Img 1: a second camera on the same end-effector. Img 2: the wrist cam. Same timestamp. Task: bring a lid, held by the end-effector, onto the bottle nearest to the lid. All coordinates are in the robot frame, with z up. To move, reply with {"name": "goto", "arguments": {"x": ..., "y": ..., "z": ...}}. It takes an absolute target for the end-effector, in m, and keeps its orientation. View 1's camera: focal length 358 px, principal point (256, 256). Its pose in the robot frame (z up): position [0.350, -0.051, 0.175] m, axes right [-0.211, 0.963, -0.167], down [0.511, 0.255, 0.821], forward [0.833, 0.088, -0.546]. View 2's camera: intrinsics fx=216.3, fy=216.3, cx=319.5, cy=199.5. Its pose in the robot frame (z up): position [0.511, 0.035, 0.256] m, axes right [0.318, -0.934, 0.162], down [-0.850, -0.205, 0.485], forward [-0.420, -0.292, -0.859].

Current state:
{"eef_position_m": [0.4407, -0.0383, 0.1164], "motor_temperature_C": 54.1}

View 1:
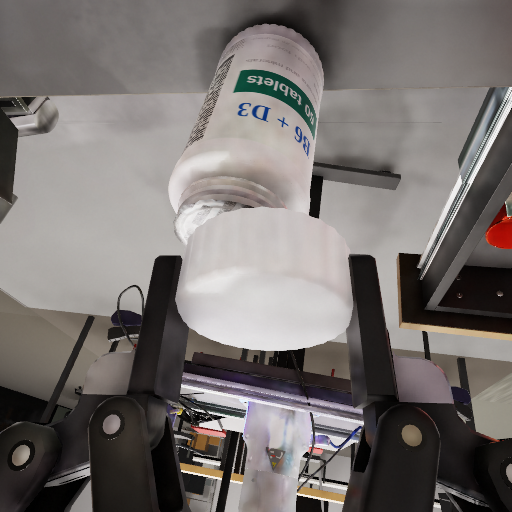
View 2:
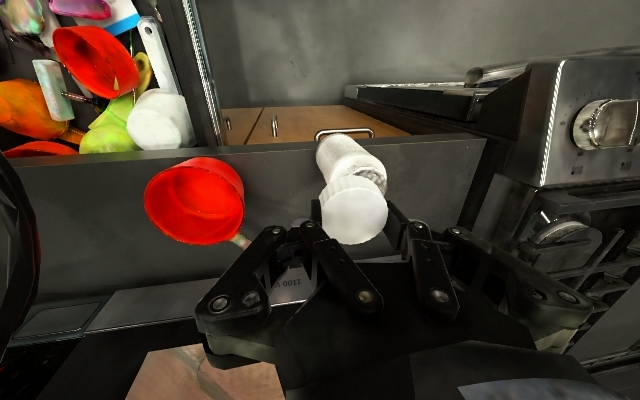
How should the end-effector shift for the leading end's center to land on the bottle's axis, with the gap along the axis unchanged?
{"name": "goto", "arguments": {"x": 0.4508, "y": -0.0513, "z": 0.1164}}
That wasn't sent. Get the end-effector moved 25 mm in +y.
{"name": "goto", "arguments": {"x": 0.4407, "y": -0.0133, "z": 0.1164}}
